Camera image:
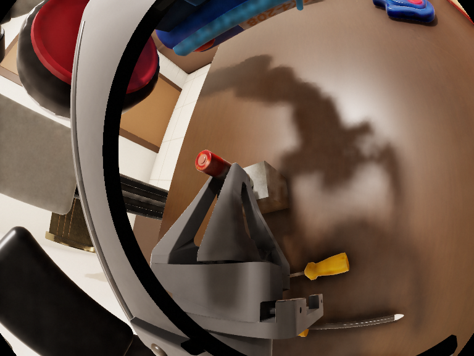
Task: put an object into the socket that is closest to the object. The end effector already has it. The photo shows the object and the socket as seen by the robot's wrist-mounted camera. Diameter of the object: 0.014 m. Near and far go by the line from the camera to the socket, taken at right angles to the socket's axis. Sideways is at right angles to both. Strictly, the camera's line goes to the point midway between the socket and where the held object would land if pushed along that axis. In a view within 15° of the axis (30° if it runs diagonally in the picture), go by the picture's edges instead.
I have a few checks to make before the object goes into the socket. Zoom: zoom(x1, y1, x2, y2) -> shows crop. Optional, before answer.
zoom(180, 120, 280, 220)
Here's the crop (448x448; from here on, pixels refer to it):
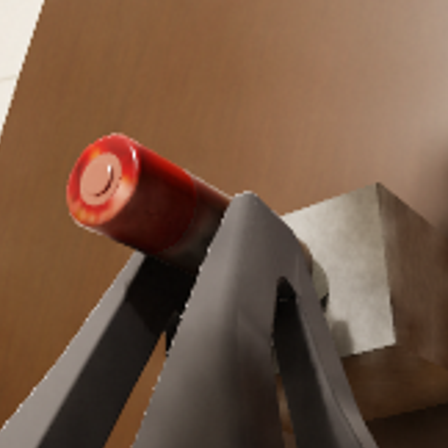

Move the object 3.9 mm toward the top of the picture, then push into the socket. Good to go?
Not yet. That move goes the wrong way. Tilt the object's back end 4° further from the camera, pivoting on its leading end. Shift the object 3.9 mm toward the bottom of the picture. Then guide it straight in.

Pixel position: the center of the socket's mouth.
[287, 299]

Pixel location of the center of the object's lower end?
[281, 272]

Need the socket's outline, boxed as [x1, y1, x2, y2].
[248, 253, 328, 345]

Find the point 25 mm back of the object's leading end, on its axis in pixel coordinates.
[201, 231]

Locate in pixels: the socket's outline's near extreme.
[322, 317]

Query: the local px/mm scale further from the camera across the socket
4.2

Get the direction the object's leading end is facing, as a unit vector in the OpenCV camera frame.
[0.54, 0.27, 0.80]

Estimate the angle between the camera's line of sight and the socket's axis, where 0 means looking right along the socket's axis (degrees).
38

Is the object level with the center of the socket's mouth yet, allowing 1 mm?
no

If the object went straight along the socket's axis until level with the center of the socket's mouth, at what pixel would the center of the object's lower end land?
[298, 281]
